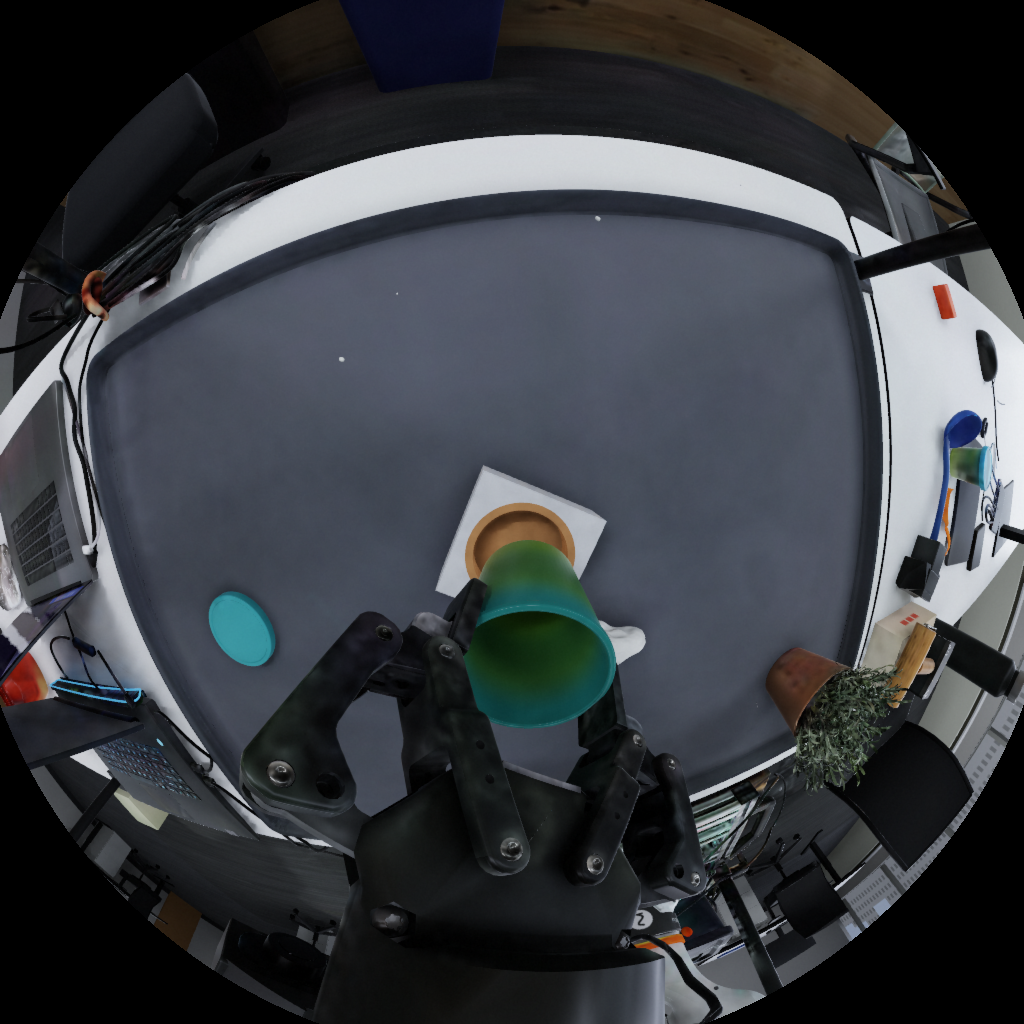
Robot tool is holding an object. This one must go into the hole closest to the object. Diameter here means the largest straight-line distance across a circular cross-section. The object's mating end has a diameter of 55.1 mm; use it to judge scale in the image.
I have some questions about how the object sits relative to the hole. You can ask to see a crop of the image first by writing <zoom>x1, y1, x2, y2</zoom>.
<zoom>420, 440, 650, 670</zoom>
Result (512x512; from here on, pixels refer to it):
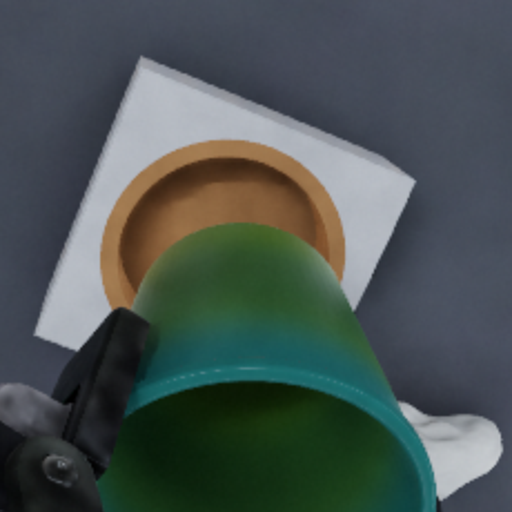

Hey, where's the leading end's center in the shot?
x=239, y=314

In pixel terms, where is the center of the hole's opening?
x=224, y=261

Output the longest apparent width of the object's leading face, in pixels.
205 px

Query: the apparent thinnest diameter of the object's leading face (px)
178 px

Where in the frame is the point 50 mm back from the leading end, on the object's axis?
x=243, y=435

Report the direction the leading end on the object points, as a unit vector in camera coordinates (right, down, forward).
[0.02, -0.31, 0.95]

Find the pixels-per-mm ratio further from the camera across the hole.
3.4

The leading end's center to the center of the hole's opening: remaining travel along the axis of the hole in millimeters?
28.0 mm

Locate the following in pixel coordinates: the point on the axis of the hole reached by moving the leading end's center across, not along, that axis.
x=235, y=297

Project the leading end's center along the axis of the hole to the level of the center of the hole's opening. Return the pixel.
x=228, y=277

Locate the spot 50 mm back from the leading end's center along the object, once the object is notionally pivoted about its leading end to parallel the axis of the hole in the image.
x=268, y=410

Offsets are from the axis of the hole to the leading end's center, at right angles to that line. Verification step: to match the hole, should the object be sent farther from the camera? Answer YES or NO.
NO

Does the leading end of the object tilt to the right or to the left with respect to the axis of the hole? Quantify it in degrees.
Right, 7.2°

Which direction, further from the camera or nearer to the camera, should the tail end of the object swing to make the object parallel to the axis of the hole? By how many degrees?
Nearer, 4.9°

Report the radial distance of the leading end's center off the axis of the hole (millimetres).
4.8 mm
